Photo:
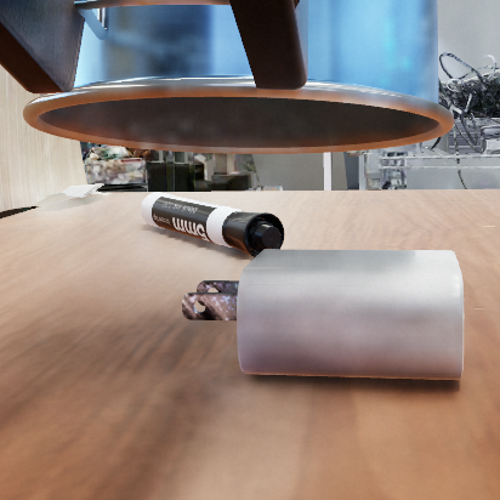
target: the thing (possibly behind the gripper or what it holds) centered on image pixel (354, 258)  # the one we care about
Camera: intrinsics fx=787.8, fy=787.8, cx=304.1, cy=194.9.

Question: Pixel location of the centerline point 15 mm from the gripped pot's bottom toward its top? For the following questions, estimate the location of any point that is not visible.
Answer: (244, 69)

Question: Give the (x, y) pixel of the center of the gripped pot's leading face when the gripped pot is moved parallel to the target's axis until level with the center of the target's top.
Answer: (246, 254)

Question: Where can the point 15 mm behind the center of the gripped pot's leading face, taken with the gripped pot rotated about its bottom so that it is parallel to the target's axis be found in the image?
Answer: (242, 67)

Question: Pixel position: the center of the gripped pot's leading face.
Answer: (243, 132)

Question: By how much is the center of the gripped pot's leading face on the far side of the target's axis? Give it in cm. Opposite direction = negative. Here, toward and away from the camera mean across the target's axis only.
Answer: 0.77

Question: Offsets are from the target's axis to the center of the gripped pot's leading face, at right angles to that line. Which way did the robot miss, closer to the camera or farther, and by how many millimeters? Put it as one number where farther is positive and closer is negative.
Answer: +7.7 mm

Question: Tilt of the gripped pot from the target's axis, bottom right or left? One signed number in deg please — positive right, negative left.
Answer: -1

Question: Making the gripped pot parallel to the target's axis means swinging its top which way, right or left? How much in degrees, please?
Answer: left, 1°

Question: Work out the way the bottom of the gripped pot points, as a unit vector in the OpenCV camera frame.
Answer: [0.00, 1.00, -0.05]

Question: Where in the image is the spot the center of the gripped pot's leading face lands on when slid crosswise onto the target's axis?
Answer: (353, 131)

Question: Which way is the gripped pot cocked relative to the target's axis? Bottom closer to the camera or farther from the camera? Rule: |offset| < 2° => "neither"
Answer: closer

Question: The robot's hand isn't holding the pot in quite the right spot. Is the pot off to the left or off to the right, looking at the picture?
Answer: It's off to the left.

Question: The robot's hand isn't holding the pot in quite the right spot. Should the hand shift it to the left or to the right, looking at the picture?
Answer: It should shift it to the right.

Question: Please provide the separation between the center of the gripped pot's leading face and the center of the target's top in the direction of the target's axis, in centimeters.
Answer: 2.88 cm

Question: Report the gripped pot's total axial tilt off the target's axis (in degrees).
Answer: 9°
